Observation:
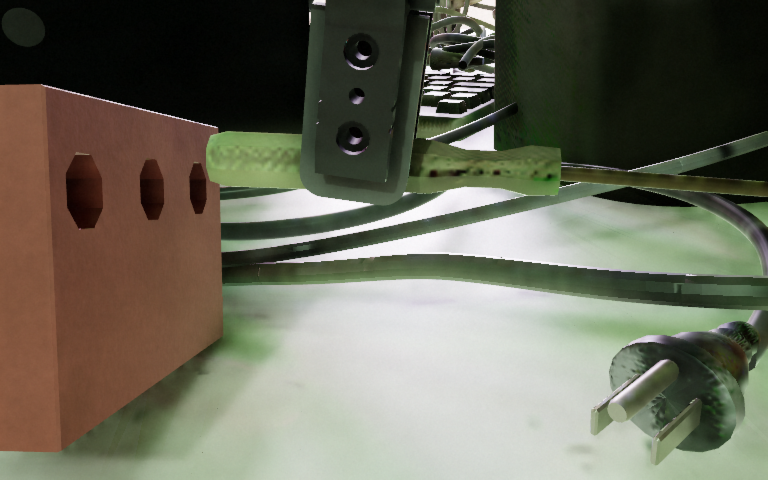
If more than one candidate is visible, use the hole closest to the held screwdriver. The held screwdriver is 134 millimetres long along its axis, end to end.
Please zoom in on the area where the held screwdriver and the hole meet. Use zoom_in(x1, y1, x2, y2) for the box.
zoom_in(100, 60, 320, 280)
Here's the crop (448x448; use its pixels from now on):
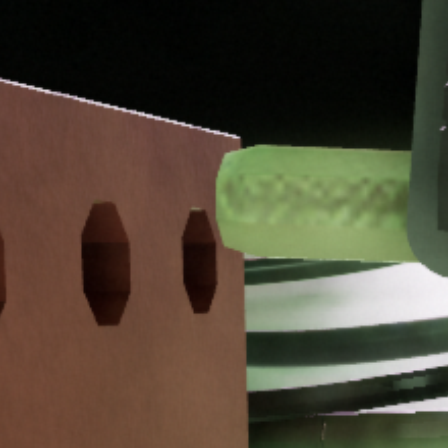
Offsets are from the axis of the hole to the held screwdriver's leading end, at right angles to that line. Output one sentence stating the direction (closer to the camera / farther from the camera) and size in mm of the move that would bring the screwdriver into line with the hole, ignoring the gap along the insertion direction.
Move it 7.6 mm closer to the camera.
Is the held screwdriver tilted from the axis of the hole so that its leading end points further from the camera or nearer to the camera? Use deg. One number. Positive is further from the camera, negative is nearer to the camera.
1
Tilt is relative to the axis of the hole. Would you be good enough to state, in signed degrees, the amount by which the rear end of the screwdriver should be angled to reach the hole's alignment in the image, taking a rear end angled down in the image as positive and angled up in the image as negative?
-2°
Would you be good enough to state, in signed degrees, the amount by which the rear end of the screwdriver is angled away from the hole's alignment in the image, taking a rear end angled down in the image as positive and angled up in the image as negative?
+2°
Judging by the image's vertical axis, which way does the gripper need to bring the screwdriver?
Down
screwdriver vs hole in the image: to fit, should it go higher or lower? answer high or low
low
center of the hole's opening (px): (107, 263)
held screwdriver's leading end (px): (230, 201)
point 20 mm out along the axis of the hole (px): (293, 262)
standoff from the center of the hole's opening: 1.11 cm
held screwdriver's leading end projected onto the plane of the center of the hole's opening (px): (132, 202)
